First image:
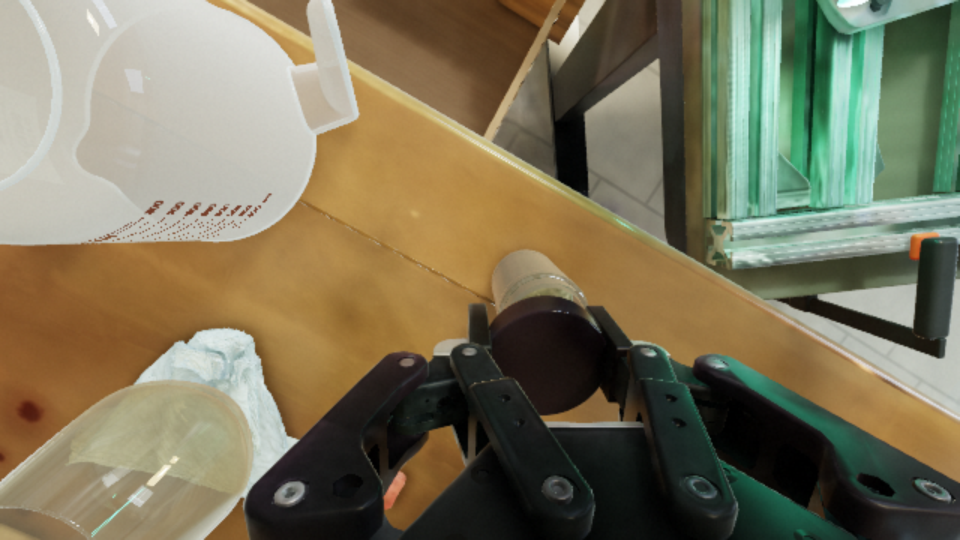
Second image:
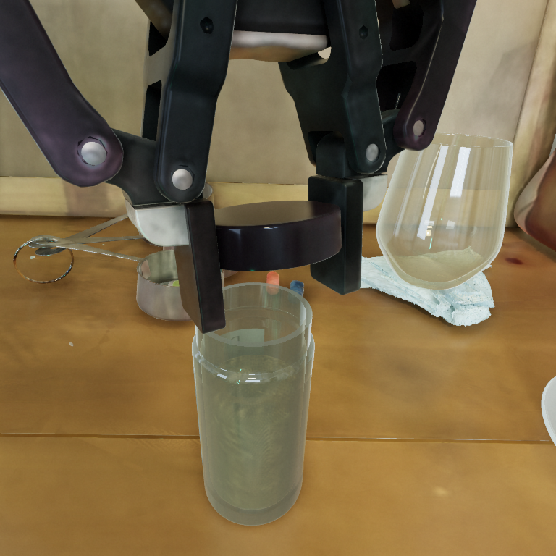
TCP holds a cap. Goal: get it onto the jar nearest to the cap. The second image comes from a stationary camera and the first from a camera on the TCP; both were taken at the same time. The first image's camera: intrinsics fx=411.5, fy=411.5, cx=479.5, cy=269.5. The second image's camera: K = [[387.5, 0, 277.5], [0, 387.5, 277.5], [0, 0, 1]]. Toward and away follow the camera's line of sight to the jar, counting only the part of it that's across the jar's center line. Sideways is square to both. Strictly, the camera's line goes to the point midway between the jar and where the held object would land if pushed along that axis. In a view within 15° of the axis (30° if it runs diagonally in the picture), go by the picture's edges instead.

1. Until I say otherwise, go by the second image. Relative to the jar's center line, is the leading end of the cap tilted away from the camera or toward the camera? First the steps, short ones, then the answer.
If it were straight, the cap would be seen about 66° from end-on
It's seen about 75° from end-on
Its rear end leans 75 - 66 = 9° away from the camera, so its leading end points toward the camera
Answer: toward

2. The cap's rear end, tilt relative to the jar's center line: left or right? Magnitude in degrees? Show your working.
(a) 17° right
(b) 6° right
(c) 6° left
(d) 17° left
Leading end at (270, 249)
10 mm back along its center line: (268, 217)
If it were straight, that would be at (271, 219)
The difference has a component of 3.2 px left
At about 3.29 px/mm, that's 3.2 / 3.29 = 1.0 mm
Its rear end leans asin(1.0 / 10) = 6° that way, so its leading end points right
Answer: c

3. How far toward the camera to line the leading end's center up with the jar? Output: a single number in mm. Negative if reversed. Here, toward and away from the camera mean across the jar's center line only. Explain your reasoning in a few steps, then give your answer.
The second image: leading end at (270, 249), jar at (253, 310)
The first image: leading end at (541, 347), jar at (548, 327)
Let g be the gap along the axis, d the offset away from the second image's camera, and s the offset to the right in the second image
s ≈ 5.2 mm
In the second image it looks 19.0 mm out along the axis: 0.84 g + 0.54 d - 0.01 s = 19.0
In the first image it looks -6.3 mm across the axis (right is positive): -0.83 d - 0.55 s = -6.3
Solving: g = 20.0 mm, d = 4.1 mm
Answer: 4.1
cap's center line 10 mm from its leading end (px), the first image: (545, 363)
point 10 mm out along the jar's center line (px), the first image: (553, 335)
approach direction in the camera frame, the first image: [-0.02, -0.19, 0.98]
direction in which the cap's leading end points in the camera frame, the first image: [-0.03, -0.37, 0.93]
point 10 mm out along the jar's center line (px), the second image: (253, 283)
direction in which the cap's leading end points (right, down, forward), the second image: [0.07, 0.94, 0.33]
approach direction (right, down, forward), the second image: [-0.03, 0.88, 0.47]
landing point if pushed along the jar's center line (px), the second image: (269, 303)
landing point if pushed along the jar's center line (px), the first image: (533, 330)
